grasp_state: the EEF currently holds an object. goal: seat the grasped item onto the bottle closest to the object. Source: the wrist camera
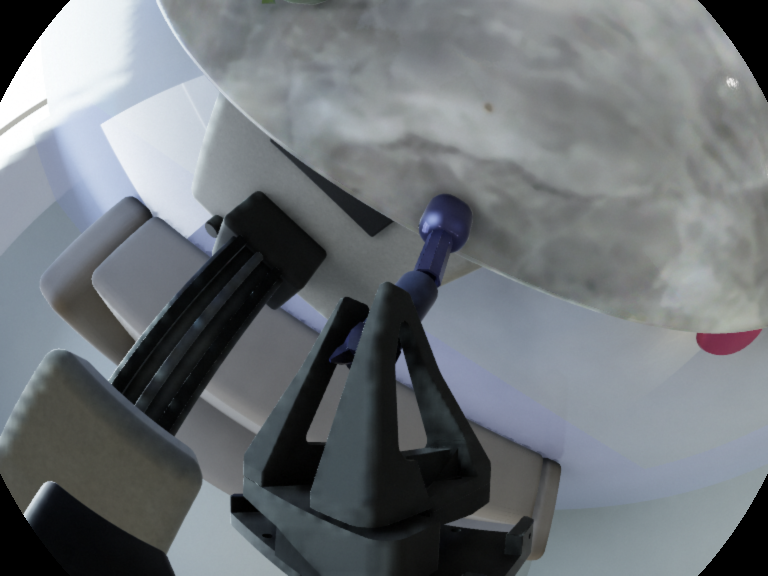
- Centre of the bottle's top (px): x=425, y=280
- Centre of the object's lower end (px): x=418, y=289
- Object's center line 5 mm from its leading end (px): x=414, y=294
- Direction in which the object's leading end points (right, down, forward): [0.47, -0.49, 0.74]
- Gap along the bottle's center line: 9.8 mm
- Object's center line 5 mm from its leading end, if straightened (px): x=415, y=296
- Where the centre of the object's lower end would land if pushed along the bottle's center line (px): x=423, y=275
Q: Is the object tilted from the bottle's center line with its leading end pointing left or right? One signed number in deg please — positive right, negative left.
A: +9.5
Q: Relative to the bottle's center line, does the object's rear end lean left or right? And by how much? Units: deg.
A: Left, 9.5°
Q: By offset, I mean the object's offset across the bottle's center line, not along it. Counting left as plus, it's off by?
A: 1.8 mm
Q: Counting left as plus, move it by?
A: -1.8 mm
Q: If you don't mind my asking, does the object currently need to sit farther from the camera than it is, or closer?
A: farther
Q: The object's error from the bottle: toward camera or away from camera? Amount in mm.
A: Toward camera, 2.4 mm.
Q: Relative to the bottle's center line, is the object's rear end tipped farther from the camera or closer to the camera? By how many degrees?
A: Closer, 10.5°
